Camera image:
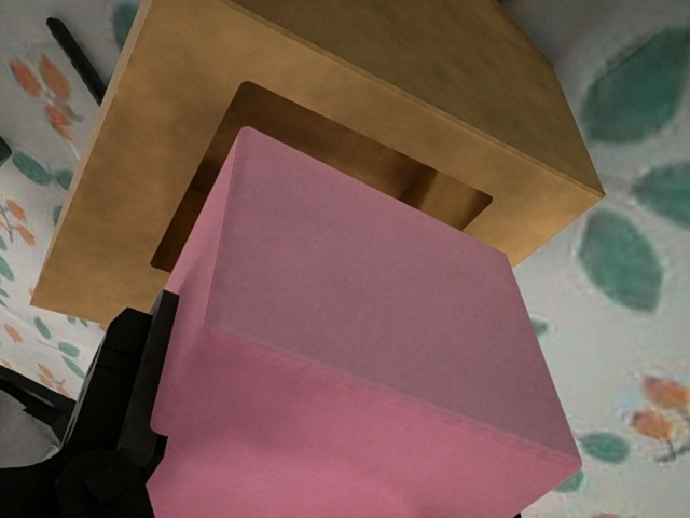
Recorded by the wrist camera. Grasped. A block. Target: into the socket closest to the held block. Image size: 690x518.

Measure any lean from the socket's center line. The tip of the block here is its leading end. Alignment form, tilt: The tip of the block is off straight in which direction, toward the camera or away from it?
The tip is off straight by 10° away from the camera.
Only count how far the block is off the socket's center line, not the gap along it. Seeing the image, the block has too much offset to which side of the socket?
The right
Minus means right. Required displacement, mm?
1.0 mm
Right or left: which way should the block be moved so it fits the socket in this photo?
left
